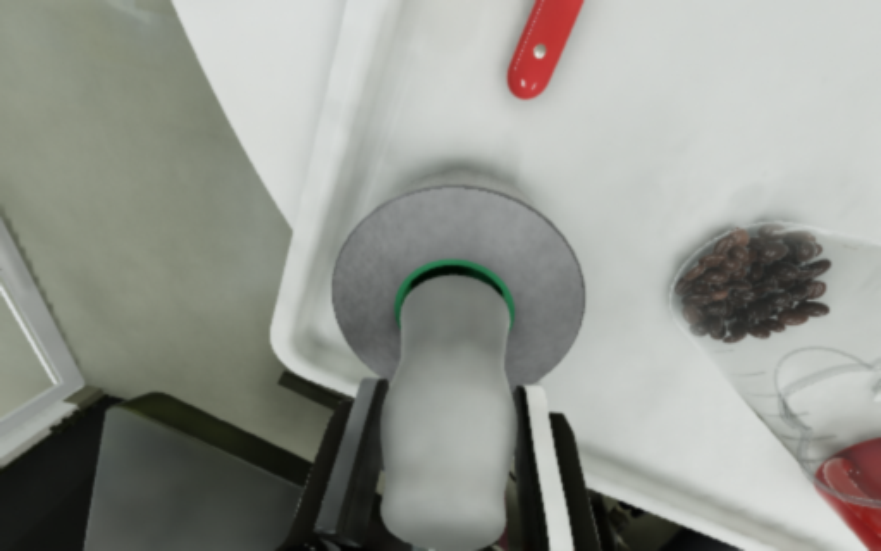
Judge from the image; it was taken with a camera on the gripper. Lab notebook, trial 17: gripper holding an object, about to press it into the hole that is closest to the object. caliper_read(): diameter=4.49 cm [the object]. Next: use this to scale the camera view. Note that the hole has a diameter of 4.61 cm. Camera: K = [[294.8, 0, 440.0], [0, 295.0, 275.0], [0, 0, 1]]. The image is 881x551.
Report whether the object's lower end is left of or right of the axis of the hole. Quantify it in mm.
Right, 0.7 mm
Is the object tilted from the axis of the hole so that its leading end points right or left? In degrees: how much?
Left, 1°
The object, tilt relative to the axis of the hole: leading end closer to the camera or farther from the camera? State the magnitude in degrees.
Closer, 6°
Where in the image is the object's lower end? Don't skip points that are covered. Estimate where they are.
(454, 320)
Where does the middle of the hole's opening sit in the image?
(453, 314)
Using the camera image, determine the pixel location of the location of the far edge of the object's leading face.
(450, 358)
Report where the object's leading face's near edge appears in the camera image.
(458, 274)
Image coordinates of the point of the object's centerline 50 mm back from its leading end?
(447, 441)
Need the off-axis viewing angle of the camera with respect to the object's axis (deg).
41°
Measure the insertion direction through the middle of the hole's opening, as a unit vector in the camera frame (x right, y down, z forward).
[0.09, -0.44, 0.89]
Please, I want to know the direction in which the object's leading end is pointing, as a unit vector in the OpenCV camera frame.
[0.08, -0.53, 0.85]
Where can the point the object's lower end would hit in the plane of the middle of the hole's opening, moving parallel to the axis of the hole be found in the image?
(455, 315)
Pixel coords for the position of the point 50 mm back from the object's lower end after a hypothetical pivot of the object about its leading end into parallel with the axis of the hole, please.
(444, 429)
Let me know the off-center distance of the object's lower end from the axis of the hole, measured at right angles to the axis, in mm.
0.8 mm
